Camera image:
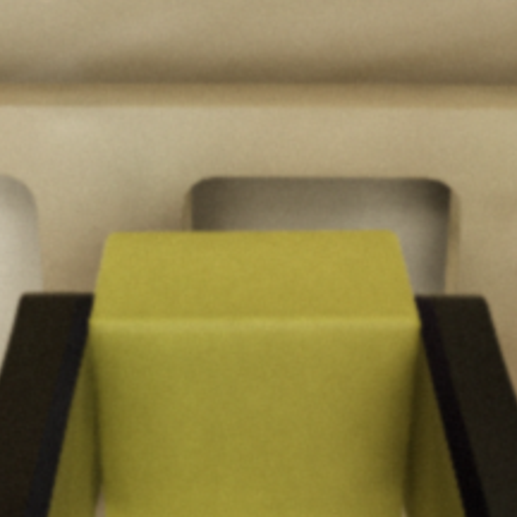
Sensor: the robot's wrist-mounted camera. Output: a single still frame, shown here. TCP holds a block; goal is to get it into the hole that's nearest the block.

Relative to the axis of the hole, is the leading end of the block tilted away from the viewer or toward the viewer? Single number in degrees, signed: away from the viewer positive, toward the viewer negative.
-9.9

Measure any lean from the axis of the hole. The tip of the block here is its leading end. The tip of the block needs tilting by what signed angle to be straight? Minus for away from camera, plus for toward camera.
-9.9°

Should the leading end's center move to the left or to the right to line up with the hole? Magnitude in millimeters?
7.6 mm right

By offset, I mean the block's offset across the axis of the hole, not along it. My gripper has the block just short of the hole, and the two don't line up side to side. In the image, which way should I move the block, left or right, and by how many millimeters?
Right, 7.6 mm

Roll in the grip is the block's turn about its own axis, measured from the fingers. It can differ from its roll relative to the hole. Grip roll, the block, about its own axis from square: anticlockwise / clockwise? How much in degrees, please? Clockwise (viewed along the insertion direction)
0.8° anticlockwise

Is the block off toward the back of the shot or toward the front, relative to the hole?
Toward the front

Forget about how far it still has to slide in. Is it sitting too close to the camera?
Yes

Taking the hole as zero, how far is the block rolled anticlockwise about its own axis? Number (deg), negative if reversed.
-0.5
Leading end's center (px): (252,344)
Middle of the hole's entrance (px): (318,316)
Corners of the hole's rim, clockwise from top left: (180,176), (462,178), (446,446), (189,440)
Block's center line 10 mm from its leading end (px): (253,401)
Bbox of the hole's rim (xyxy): [180, 176, 462, 446]
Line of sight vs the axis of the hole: 24.5°
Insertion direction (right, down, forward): [0.06, -0.33, 0.94]
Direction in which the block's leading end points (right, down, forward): [-0.01, -0.49, 0.87]
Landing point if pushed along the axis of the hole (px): (258,296)
